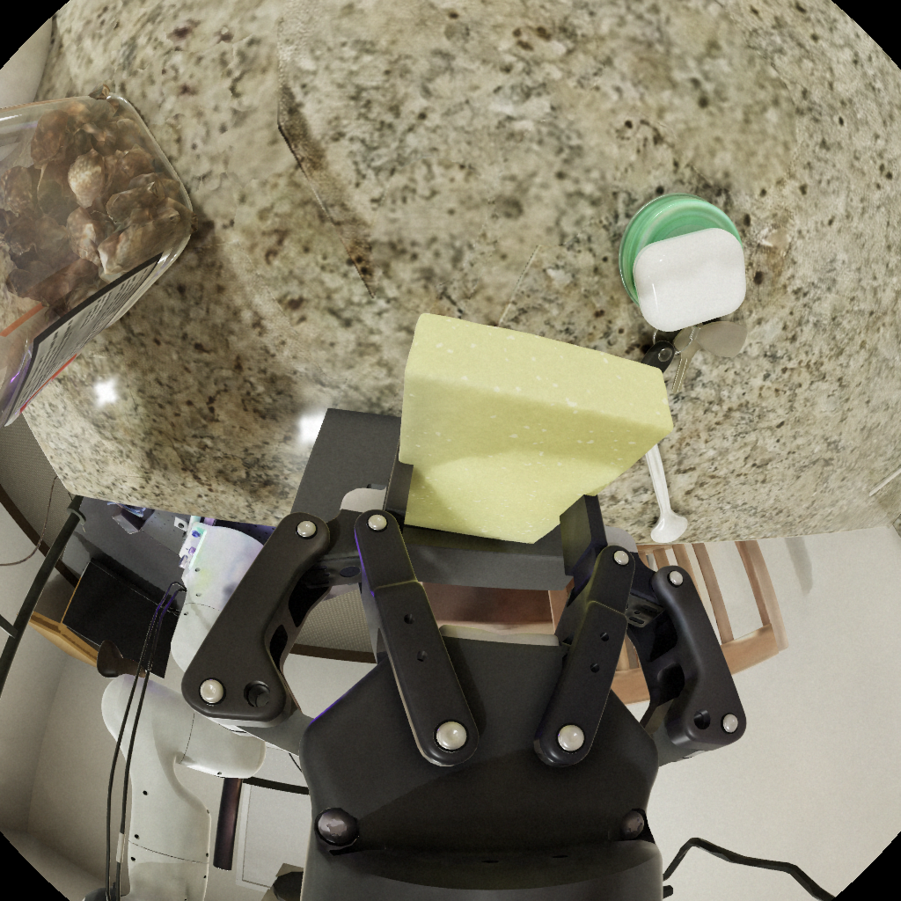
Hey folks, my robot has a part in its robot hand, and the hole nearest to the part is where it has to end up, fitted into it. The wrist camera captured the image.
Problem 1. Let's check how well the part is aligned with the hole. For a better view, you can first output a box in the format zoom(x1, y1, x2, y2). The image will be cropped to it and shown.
zoom(260, 190, 660, 590)
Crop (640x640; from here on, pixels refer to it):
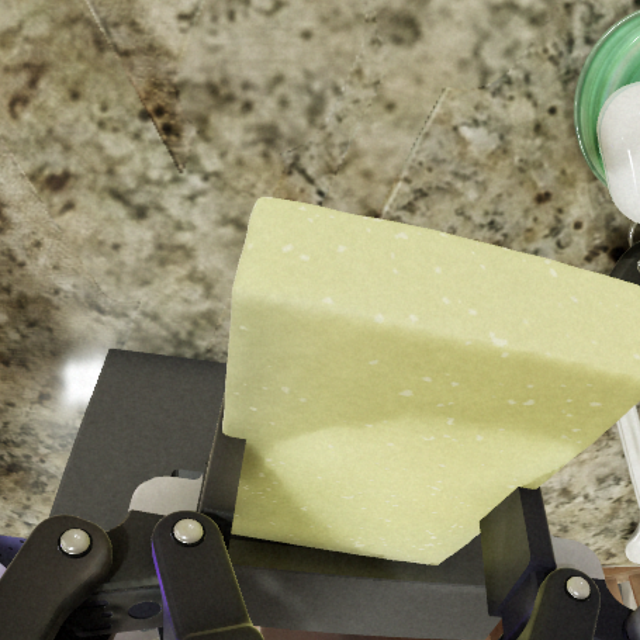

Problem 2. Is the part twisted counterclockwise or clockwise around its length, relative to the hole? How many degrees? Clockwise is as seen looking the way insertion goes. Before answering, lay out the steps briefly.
Across its leading end, its midline runs from (222, 500) to (439, 535)
Matched to the hole, that would run from (221, 507) to (440, 529)
So it's rolled about 4° clockwise
Final answer: Clockwise, 4°

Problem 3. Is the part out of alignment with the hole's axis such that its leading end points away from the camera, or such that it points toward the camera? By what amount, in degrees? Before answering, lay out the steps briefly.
If it were straight, the part would be seen about 41° from end-on
It's seen about 21° from end-on
Its tail end leans 41 - 21 = 20° toward the camera, so its leading end points away from the camera
Final answer: Away, 20°

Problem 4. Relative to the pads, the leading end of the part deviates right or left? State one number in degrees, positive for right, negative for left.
0

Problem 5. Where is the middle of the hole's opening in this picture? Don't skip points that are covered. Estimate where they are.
(284, 512)

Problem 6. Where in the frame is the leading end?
(333, 519)

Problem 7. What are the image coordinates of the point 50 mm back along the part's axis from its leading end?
(372, 454)

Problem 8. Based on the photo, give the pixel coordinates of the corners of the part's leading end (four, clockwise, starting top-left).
(228, 469), (441, 505), (438, 567), (216, 533)

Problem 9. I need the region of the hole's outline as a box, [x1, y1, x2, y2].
[160, 468, 401, 556]

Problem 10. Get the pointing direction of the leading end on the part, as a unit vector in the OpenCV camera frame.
[-0.14, 0.45, 0.88]

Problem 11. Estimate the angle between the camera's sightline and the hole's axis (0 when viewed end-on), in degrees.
40°

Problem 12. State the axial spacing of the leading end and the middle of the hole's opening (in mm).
4.1 mm

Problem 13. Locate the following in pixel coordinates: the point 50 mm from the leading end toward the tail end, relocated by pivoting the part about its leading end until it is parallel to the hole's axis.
(373, 394)

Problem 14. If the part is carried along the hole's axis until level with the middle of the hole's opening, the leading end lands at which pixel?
(330, 527)

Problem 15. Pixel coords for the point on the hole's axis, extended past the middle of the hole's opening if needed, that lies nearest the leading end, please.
(286, 504)
